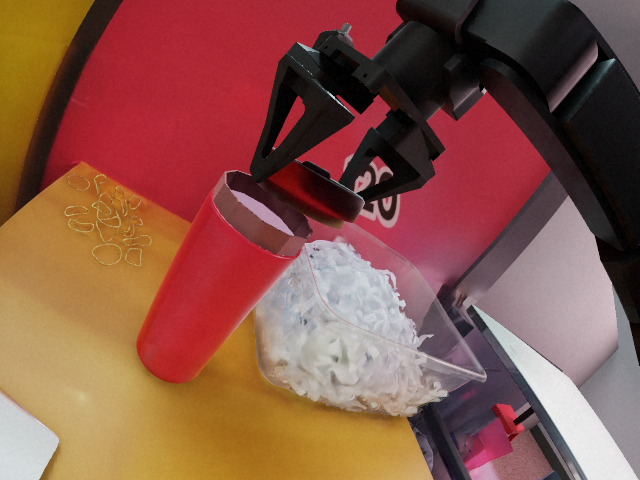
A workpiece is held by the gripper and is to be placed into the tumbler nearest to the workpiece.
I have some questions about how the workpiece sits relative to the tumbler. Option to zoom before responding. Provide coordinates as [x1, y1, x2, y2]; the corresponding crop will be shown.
[200, 110, 400, 310]
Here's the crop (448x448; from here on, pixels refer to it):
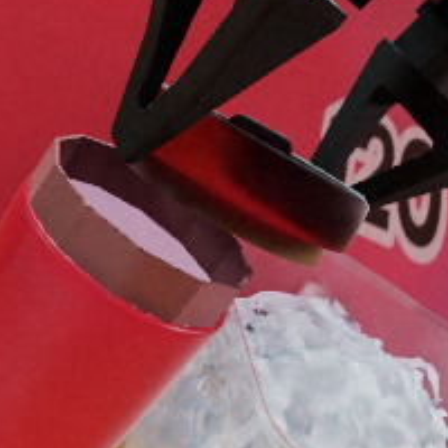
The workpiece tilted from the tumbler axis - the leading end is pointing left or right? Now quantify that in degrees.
Right, 8.1°
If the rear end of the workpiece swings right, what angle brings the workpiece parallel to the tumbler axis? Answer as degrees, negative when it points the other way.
8.1
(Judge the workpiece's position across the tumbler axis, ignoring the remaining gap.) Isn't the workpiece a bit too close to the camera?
No
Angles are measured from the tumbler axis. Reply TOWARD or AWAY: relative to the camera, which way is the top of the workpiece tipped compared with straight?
AWAY
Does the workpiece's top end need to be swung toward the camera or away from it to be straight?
The top end needs to be swung toward the camera.
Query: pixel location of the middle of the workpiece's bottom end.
(220, 209)
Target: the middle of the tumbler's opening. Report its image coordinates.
(155, 207)
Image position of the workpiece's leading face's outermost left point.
(124, 157)
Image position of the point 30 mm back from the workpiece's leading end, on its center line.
(265, 130)
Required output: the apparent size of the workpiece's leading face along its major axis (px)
218 px
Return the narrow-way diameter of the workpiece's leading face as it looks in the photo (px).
28 px
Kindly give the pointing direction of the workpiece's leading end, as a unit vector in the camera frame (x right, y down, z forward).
[-0.49, 0.85, 0.19]
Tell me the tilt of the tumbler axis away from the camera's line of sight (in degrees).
72.1°
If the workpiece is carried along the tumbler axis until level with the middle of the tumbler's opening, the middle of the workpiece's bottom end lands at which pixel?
(203, 231)
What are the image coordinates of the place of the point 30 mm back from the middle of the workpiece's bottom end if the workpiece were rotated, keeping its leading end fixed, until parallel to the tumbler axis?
(276, 138)
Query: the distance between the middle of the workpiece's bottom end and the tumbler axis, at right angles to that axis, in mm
19.7 mm
